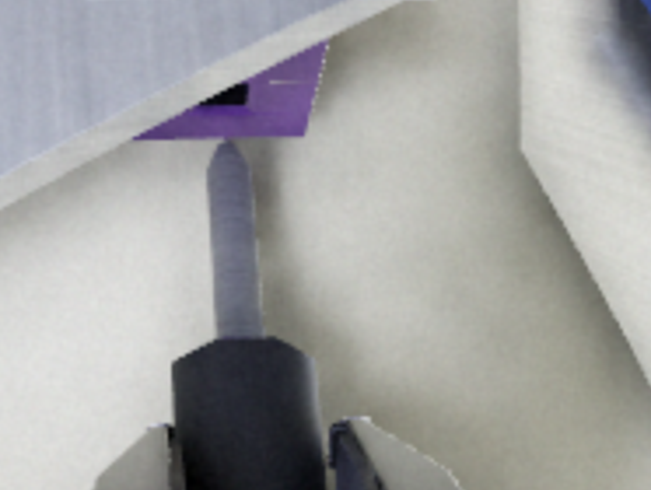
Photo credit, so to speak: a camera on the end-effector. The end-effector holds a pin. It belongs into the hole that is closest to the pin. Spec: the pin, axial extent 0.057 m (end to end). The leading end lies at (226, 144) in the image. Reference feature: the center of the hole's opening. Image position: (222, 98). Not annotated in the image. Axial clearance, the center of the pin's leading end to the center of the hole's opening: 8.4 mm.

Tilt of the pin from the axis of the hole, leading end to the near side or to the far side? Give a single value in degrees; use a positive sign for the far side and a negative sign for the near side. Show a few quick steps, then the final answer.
If it were straight, the pin would be seen about 62° from end-on
It's seen about 50° from end-on
Its back end leans 62 - 50 = 12° to the near side, so its leading end points to the far side
So: 12
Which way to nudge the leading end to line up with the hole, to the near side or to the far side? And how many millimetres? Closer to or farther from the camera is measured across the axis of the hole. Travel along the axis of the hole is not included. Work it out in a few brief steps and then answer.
Leading end at (226, 144), hole at (222, 98)
Gap along the axis ≈ 8.4 mm
Pushed straight in, it lands at (222, 80)
Its miss has a component of 17.3 px to the near side
Scale that way ≈ 4.3 px/mm
Offset = 17.3 / 4.3 = 4.0 mm
So: 4.0 mm to the far side
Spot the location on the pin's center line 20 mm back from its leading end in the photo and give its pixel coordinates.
(237, 293)
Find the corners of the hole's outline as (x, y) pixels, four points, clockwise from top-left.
(196, 85), (250, 83), (247, 110), (195, 111)
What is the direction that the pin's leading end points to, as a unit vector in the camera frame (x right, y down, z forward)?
[-0.01, -0.89, 0.45]
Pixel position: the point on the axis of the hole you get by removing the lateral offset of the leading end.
(226, 161)
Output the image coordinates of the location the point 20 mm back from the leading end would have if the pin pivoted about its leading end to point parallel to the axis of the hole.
(236, 312)
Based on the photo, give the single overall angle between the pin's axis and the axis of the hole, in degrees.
12
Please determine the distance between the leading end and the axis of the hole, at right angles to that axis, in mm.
4.0
